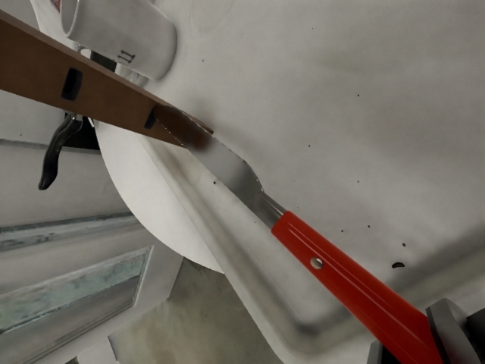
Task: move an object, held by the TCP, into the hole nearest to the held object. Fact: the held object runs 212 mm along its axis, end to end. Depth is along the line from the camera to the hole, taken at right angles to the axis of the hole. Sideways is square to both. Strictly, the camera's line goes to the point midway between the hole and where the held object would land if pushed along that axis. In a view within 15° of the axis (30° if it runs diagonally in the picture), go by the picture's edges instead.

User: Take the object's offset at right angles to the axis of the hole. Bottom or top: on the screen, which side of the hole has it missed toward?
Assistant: top
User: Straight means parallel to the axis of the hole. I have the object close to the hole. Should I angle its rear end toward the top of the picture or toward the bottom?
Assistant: Bottom
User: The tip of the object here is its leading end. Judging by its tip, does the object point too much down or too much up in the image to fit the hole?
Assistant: down
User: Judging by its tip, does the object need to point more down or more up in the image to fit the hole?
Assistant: up
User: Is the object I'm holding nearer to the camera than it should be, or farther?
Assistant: It's nearer than it should be.
